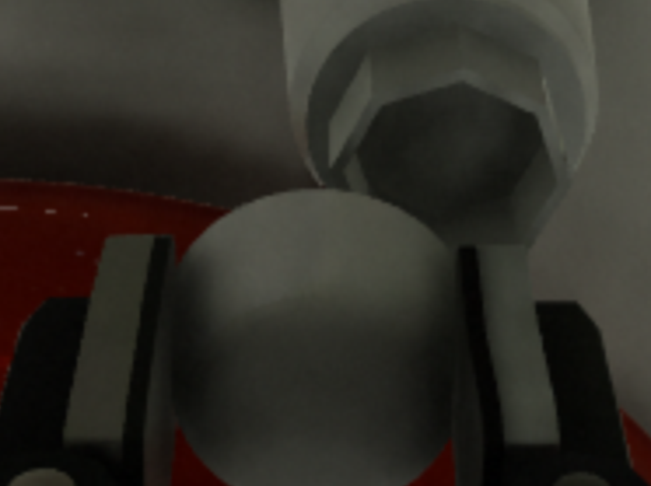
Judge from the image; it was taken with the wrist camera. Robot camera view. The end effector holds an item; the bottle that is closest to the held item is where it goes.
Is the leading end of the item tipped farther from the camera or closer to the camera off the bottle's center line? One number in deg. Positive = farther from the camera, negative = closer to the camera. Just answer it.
+1
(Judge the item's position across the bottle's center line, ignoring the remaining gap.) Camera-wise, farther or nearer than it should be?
Farther
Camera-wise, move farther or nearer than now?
Nearer
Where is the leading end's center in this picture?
x=319, y=323
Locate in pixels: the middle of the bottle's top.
x=451, y=177
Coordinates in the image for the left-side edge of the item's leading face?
x=165, y=329
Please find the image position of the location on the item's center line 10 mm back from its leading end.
x=318, y=377
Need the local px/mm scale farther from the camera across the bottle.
8.0
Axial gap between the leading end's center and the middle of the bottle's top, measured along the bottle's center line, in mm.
14 mm
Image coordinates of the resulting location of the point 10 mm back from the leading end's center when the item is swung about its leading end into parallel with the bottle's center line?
x=318, y=379
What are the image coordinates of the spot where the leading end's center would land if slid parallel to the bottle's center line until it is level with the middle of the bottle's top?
x=320, y=251
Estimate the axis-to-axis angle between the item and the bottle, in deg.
1
